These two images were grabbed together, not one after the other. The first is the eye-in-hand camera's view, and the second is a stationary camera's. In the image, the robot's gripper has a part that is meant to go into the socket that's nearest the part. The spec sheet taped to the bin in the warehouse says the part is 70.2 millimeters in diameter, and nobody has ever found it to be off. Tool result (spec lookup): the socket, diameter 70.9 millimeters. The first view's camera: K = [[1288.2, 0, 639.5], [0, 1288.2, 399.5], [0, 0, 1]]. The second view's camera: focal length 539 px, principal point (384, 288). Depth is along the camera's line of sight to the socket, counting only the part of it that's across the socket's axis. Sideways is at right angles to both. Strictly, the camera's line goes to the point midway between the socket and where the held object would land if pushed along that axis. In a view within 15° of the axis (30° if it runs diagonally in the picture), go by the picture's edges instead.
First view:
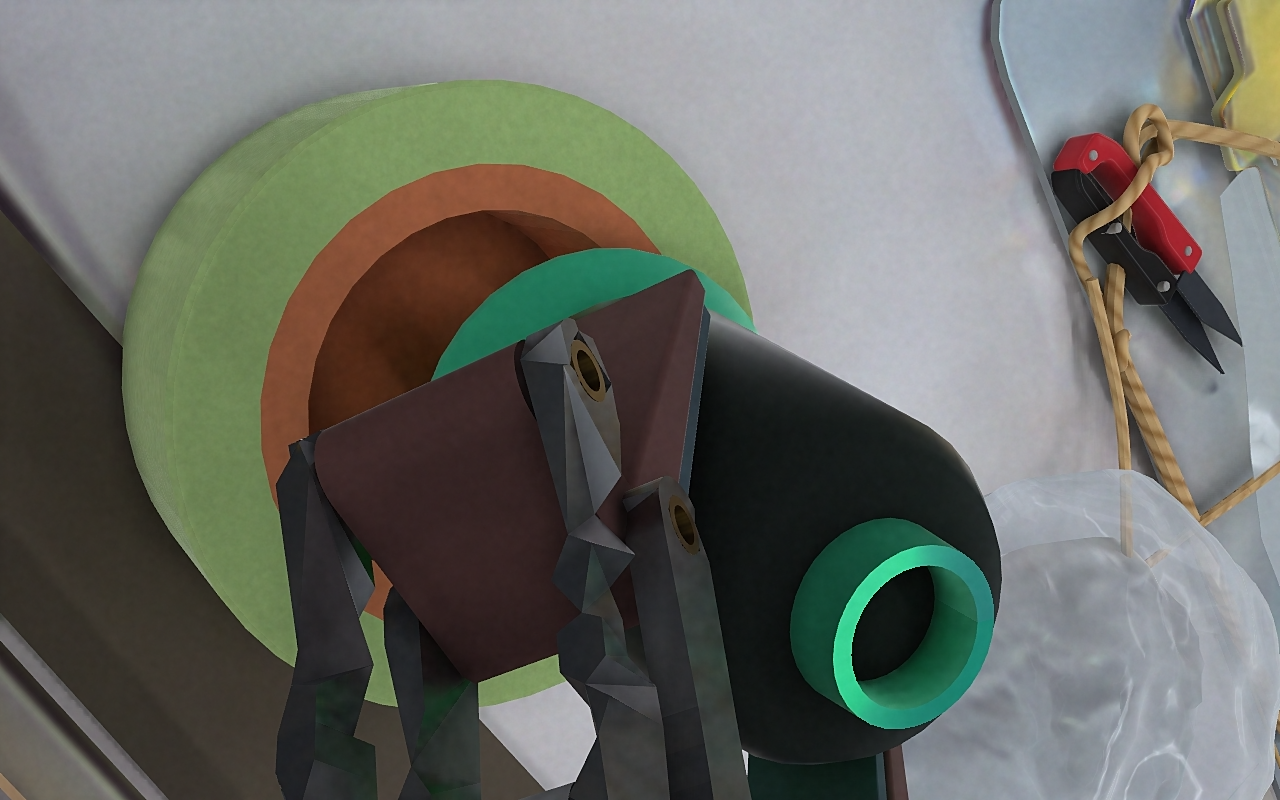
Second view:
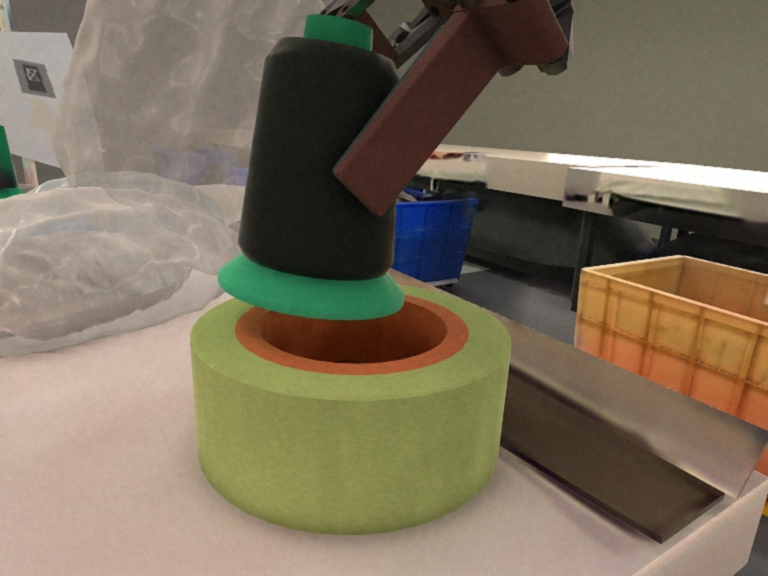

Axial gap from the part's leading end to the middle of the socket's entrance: 11.6 mm
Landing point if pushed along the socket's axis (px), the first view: (575, 429)
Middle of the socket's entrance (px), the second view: (353, 323)
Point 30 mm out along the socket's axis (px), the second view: (355, 244)
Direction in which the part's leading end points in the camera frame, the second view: [-0.16, 0.95, 0.25]
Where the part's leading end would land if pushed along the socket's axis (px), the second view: (313, 316)
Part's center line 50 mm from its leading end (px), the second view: (331, 153)

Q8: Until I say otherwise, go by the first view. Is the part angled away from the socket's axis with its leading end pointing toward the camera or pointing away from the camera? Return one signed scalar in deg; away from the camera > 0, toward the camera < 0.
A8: 6

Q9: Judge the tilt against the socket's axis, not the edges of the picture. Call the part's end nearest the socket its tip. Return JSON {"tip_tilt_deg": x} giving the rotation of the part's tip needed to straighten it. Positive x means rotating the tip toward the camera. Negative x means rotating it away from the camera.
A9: {"tip_tilt_deg": 6}
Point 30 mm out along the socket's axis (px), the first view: (574, 438)
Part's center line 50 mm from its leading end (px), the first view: (729, 522)
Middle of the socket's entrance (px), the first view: (498, 406)

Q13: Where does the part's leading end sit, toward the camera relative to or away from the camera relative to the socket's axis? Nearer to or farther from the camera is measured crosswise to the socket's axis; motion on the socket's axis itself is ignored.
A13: Away

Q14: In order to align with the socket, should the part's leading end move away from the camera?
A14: No
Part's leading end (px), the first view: (604, 441)

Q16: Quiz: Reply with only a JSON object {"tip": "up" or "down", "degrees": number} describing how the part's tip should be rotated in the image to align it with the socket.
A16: {"tip": "down", "degrees": 5}
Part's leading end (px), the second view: (313, 287)
